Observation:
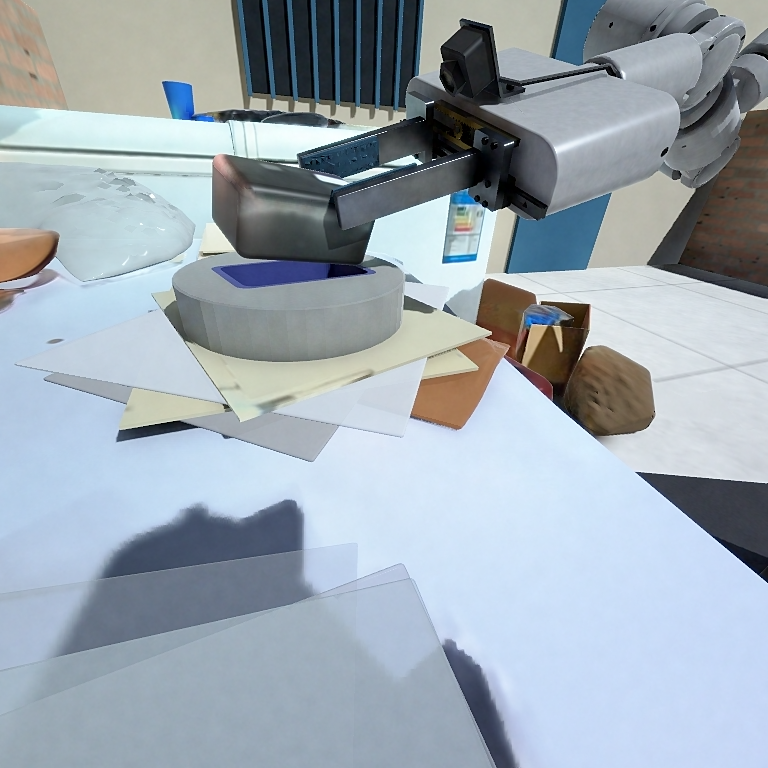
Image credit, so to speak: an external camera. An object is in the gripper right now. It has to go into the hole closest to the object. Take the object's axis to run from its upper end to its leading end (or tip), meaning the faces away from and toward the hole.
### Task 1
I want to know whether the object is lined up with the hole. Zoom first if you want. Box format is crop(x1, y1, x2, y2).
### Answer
crop(160, 100, 430, 370)
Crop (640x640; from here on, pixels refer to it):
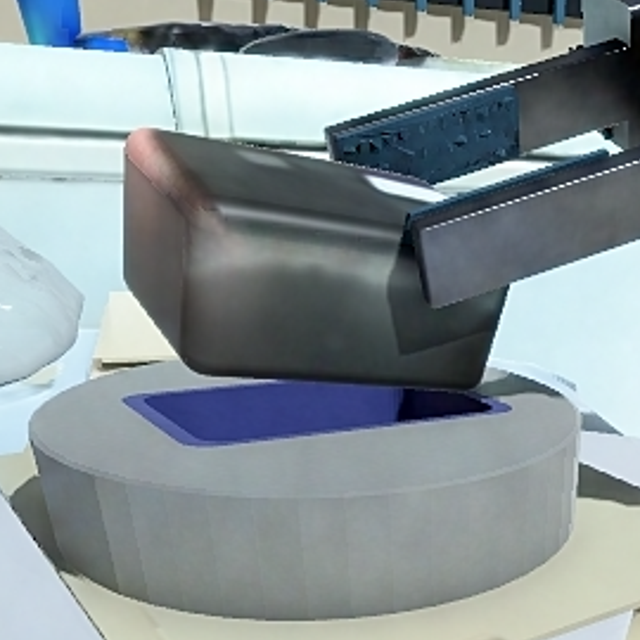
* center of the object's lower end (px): (309, 347)
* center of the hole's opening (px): (321, 403)
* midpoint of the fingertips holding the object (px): (378, 213)
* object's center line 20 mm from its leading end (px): (320, 273)
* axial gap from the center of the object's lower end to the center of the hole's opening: 16 mm
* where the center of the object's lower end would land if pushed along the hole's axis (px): (314, 406)
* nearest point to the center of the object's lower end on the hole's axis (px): (316, 345)
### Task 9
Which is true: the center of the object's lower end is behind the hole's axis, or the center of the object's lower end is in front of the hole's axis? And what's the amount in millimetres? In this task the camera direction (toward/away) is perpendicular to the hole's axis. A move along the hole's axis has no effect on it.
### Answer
Can't tell exactly from this view: somewhere between 6 mm in front and 5 mm behind. A closer look or another angle would help.
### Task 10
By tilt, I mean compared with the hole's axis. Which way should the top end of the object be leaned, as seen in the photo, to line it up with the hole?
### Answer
Left
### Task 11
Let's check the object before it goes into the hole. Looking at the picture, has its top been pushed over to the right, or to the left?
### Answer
Right
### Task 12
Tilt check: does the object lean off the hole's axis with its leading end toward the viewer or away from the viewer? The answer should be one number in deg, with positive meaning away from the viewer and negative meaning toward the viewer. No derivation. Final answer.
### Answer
13
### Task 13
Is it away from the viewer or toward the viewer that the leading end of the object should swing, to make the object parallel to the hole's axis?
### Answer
toward
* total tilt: 18 degrees
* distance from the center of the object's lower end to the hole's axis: 4 mm
